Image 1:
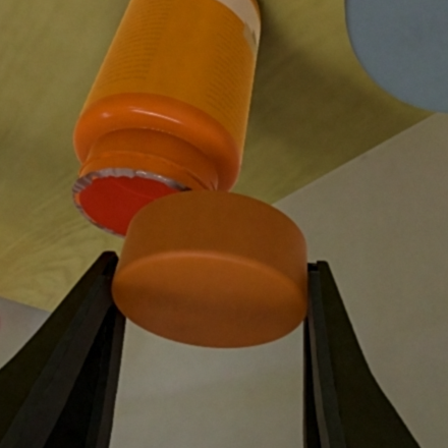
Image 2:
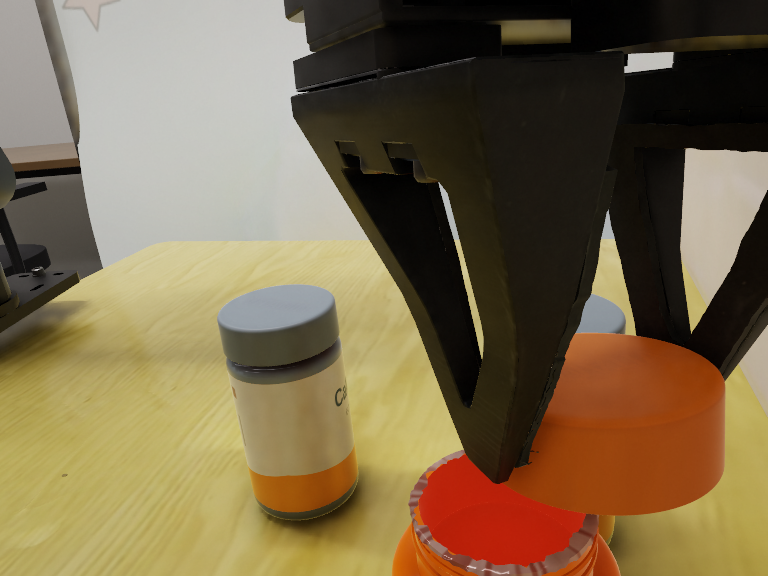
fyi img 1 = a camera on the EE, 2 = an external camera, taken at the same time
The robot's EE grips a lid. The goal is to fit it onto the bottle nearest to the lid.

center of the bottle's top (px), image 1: [142, 213]
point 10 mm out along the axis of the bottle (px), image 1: [134, 244]
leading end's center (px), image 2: [594, 446]

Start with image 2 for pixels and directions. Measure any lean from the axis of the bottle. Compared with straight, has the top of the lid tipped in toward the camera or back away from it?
It has tipped 7 degrees back away from the camera.

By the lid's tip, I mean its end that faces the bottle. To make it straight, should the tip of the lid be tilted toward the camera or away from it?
The tip should be tilted 7° away from the camera.
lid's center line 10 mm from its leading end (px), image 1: [213, 280]
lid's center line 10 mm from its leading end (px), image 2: [593, 405]
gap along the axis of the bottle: 7.6 mm

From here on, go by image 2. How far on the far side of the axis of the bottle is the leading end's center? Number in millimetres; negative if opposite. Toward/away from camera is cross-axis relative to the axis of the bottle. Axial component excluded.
11.5

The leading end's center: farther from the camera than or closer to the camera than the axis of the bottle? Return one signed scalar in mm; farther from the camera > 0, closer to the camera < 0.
11.5

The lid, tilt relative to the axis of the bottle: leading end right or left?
right

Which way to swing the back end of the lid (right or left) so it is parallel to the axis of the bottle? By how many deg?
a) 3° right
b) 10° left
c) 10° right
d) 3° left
a

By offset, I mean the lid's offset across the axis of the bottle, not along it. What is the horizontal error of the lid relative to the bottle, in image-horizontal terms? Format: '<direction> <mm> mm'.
right 19.8 mm

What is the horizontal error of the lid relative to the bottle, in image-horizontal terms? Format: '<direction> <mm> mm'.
right 19.8 mm
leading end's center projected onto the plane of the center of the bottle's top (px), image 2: [593, 474]
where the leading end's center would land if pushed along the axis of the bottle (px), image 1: [221, 225]
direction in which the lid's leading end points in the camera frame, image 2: [0.11, 0.97, 0.24]
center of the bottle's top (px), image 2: [500, 500]
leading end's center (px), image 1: [217, 249]

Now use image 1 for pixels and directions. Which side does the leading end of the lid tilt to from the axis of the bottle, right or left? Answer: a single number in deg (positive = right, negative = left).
0
